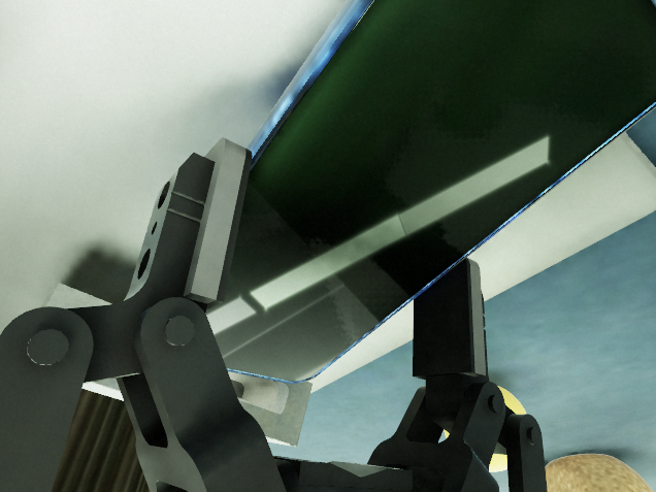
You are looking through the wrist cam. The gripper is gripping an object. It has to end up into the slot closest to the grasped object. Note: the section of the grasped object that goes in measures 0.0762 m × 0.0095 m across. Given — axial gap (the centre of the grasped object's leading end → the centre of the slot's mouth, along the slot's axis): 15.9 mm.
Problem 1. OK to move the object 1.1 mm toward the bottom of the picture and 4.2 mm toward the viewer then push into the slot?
Not yet. Tilt the object's tail end 23.4° toward the bottom of the picture and 8.7° toward the viewer, pivoting on its leading end. Turn it 8.7° clockwise, as seen from its tail end. Then make that move, and guide it straight in.

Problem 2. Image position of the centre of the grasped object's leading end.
[222, 361]

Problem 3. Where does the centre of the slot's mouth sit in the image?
[196, 367]

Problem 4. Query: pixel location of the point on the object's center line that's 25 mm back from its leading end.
[255, 327]

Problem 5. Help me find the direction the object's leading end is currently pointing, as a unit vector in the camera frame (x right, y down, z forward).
[-0.59, 0.61, 0.53]

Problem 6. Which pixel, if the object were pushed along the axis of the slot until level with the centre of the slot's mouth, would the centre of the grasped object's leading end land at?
[206, 363]

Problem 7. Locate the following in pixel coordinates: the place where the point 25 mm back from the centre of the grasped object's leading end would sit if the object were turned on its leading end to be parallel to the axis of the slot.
[251, 357]

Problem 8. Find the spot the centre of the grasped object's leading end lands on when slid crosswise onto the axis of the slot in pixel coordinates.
[211, 365]
